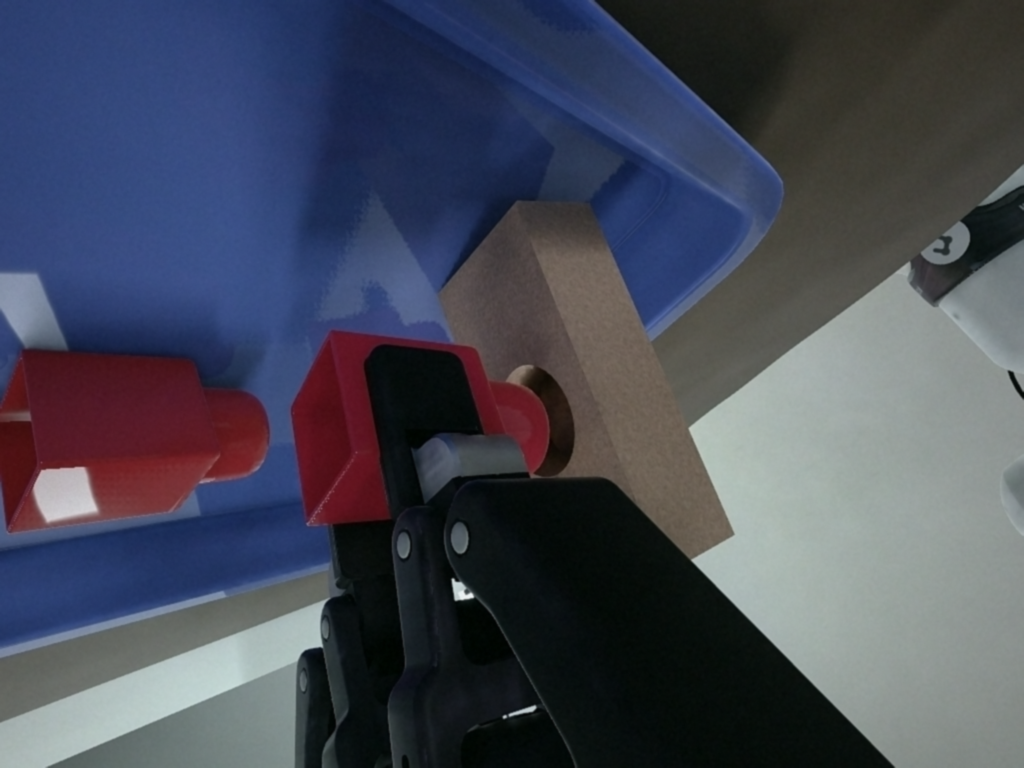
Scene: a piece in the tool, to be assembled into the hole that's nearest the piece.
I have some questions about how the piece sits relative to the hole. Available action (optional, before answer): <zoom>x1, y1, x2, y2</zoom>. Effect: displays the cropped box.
<zoom>280, 230, 670, 620</zoom>
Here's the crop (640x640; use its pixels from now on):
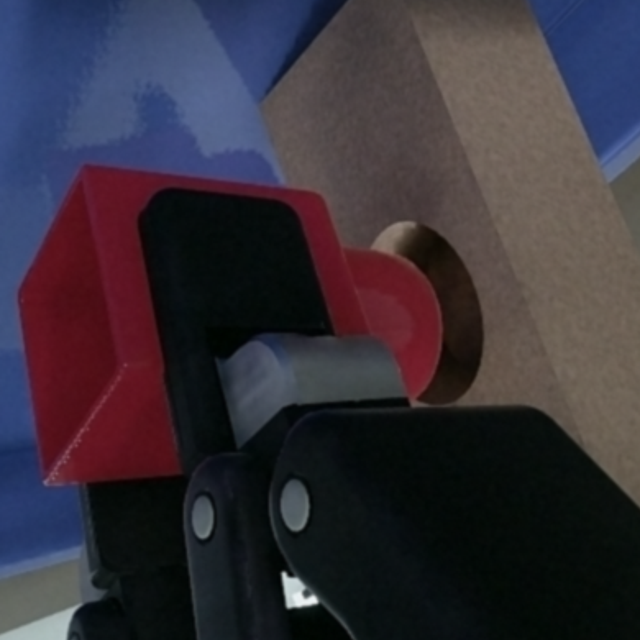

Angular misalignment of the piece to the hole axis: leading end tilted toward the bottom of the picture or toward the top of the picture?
down

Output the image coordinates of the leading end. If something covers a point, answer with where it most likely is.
(403, 332)

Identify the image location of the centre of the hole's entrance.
(418, 314)

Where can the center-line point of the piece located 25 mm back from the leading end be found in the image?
(273, 330)

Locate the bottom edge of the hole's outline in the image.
(443, 405)

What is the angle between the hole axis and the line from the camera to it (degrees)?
52

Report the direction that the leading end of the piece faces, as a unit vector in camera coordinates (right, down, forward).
[0.80, 0.06, 0.60]

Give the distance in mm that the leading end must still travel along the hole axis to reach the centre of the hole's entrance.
4 mm

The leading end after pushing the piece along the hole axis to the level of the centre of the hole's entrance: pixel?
(421, 327)
